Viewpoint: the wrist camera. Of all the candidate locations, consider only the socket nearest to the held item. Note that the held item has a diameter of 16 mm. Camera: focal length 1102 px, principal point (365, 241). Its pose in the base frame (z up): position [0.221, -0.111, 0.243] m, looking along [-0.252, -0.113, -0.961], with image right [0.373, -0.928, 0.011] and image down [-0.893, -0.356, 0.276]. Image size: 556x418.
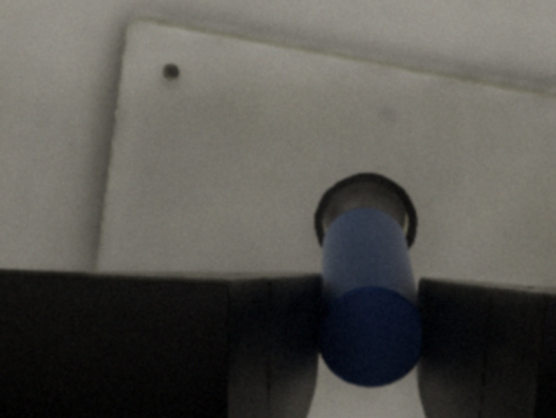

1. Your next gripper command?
Move the held item 2.5 mm toward the bottom of the picture. Then slide it straight in.

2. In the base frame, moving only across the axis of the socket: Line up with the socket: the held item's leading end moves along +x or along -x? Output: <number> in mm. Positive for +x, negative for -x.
-2.1

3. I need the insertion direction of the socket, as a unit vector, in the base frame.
[0.00, 0.00, -1.00]

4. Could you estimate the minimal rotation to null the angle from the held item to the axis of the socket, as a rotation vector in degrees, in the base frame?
[-1, 0, 0]

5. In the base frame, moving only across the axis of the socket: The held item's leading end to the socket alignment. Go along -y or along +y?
-y

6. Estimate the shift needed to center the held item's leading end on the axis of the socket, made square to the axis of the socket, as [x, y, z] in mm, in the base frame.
[-2.1, -1.4, 0.0]
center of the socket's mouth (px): (365, 223)
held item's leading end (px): (364, 246)
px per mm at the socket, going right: 4.7
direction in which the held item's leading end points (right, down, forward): [-0.02, -0.27, 0.96]
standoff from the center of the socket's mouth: 26.2 mm
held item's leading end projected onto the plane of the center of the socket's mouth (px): (363, 212)
